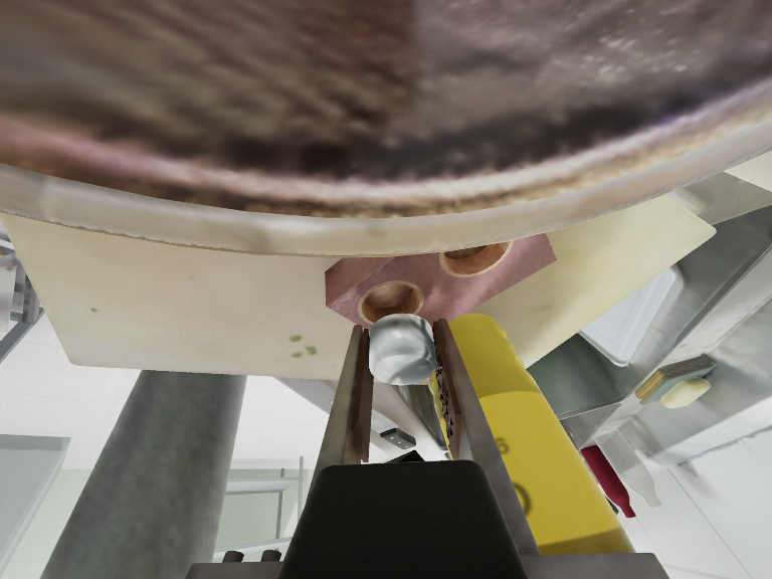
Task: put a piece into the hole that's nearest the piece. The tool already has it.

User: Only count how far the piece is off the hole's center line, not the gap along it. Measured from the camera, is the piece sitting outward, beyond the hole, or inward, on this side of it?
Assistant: Outward

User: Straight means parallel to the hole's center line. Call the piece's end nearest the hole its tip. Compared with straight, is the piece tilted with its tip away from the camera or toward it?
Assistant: It's tilted with its tip away from the camera.

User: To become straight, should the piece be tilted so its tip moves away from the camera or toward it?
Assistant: It should be tilted so its tip moves toward the camera.

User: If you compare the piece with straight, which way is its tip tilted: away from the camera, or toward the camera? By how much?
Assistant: Away from the camera, 2 degrees

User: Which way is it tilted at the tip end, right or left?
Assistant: right

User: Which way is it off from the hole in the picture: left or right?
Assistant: Right
